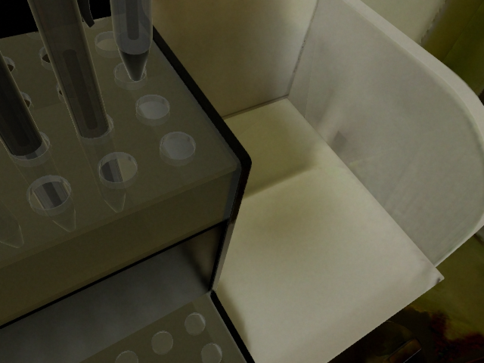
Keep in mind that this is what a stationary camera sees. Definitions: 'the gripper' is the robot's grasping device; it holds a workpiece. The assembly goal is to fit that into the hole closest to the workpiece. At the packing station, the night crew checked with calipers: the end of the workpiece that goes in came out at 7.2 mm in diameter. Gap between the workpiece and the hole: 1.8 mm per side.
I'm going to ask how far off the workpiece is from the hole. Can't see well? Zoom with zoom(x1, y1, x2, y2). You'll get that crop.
zoom(30, 0, 220, 190)
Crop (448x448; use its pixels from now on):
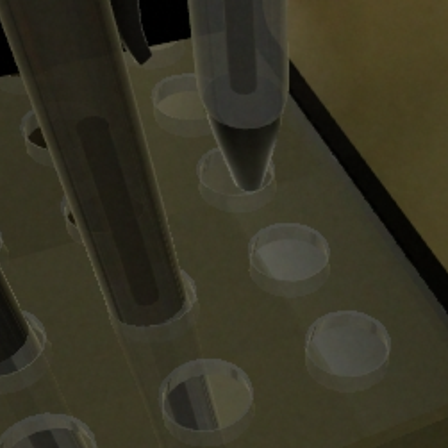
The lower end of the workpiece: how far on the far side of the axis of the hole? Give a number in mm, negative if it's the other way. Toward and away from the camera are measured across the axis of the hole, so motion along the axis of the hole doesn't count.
-1
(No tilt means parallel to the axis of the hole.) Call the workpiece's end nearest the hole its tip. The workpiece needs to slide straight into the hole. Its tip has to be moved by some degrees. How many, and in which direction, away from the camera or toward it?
6.7 degrees, toward the camera.
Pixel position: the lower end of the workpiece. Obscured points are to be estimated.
[249, 185]
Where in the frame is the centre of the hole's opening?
[288, 251]
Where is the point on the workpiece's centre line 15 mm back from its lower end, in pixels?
[244, 99]
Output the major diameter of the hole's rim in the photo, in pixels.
76 px
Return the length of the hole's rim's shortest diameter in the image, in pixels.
52 px
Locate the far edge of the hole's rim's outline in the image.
[286, 225]
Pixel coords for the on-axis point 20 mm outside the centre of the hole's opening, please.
[282, 140]
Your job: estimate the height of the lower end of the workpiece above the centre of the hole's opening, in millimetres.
14 mm
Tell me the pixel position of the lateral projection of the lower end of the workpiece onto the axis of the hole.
[284, 179]
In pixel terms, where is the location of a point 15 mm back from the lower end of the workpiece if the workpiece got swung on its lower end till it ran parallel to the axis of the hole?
[240, 89]
